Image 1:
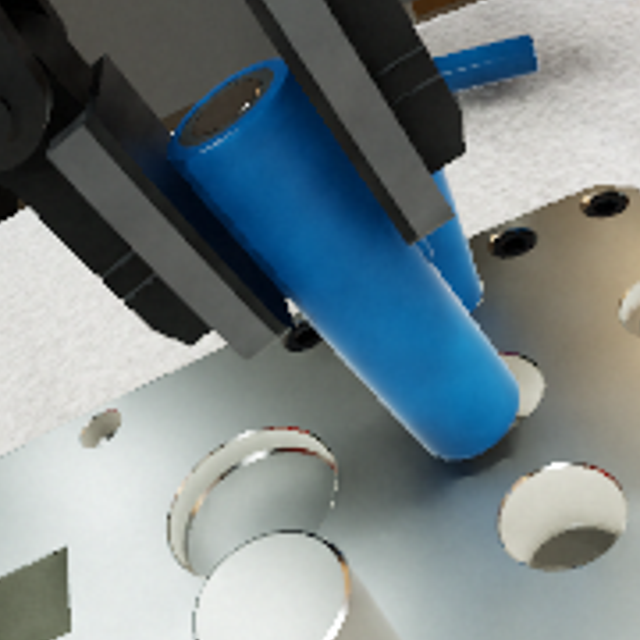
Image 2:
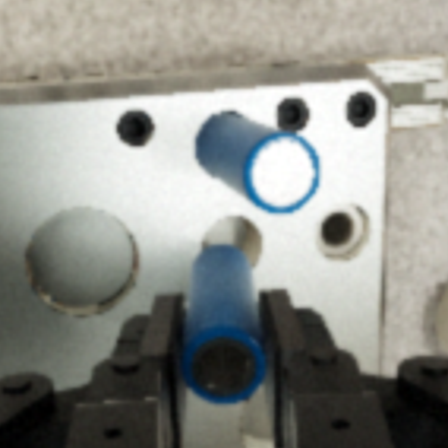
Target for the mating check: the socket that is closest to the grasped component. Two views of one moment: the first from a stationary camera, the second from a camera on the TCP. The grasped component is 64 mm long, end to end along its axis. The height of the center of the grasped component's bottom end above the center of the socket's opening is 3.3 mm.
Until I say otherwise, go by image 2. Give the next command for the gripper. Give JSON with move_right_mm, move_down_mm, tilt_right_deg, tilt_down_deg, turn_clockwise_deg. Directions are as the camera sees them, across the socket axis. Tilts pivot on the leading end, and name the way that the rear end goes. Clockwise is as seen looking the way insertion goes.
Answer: {"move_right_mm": 4.2, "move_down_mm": -6.5, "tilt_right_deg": 14, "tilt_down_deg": -1, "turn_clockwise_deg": 0}

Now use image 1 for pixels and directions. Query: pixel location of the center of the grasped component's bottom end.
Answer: [471, 413]

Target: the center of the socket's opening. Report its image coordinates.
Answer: [488, 392]

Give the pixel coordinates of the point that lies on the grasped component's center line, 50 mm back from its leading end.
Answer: [287, 187]

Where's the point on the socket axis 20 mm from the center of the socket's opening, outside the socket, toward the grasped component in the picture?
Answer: [457, 301]

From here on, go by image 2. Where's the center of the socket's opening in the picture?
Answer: [232, 247]

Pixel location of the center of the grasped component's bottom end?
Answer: [221, 272]

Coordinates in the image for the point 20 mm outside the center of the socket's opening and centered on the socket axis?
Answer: [251, 266]

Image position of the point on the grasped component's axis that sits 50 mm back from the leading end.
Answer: [223, 341]

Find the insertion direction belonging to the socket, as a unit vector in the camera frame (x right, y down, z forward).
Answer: [-0.23, -0.33, 0.92]

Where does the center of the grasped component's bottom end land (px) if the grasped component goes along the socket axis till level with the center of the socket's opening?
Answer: [218, 269]

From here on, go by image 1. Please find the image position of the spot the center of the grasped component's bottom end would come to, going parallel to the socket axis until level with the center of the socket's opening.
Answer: [476, 426]

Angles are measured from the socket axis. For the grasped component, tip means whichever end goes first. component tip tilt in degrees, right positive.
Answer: 14.0
